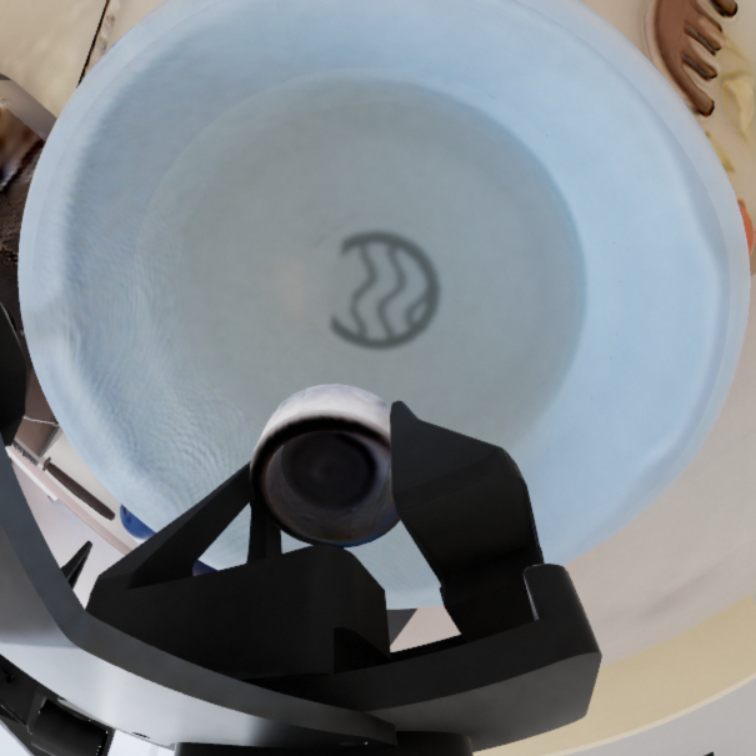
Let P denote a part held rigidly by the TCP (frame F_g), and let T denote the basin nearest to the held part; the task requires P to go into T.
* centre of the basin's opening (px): [352, 376]
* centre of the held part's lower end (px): [336, 456]
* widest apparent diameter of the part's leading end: 151 px
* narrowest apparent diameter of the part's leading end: 131 px
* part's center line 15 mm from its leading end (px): [331, 478]
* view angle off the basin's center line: 30°
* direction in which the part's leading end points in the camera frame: [0.05, -0.36, 0.93]
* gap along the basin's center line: 0.0062 m
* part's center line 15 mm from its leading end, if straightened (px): [330, 485]
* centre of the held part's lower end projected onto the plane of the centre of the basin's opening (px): [338, 445]

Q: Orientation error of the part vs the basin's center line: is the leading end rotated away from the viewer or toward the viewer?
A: away

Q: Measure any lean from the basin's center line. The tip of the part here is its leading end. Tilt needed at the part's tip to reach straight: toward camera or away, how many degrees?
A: Toward, 12°

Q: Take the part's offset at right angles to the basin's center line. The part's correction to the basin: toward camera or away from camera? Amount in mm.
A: Toward camera, 30.4 mm.

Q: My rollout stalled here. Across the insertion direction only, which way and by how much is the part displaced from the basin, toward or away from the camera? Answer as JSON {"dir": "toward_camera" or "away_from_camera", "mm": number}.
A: {"dir": "away_from_camera", "mm": 30.4}
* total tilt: 12°
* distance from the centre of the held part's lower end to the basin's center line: 0.0304 m
